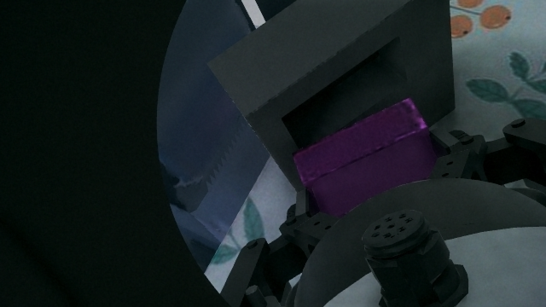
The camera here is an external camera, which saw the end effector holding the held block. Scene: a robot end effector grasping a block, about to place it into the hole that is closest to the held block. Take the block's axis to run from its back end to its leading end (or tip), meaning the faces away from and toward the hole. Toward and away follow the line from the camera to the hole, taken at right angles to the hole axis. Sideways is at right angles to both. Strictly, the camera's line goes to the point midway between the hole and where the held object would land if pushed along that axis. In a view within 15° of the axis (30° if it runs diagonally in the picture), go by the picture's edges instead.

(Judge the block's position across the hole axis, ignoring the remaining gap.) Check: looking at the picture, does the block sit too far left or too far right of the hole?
Too far left

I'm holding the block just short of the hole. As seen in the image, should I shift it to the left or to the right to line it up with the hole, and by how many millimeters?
To the right, 11 mm

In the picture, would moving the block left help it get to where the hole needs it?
No

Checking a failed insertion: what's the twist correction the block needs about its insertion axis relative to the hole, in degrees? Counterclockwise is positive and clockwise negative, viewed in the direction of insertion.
-3°

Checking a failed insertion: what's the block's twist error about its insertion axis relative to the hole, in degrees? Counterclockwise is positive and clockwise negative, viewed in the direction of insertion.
3°

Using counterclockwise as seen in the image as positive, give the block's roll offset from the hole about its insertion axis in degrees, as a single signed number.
3

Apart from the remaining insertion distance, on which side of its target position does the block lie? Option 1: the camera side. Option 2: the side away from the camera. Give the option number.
2

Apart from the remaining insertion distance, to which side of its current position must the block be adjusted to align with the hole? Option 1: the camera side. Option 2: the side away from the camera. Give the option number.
1

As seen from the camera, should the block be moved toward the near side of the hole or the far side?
near

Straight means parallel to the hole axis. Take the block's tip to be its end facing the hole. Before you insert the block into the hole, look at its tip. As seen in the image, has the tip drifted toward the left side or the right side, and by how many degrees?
The right side, 14 degrees

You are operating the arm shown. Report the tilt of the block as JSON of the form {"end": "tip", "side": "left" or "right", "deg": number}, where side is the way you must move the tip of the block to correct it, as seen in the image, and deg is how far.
{"end": "tip", "side": "left", "deg": 14}
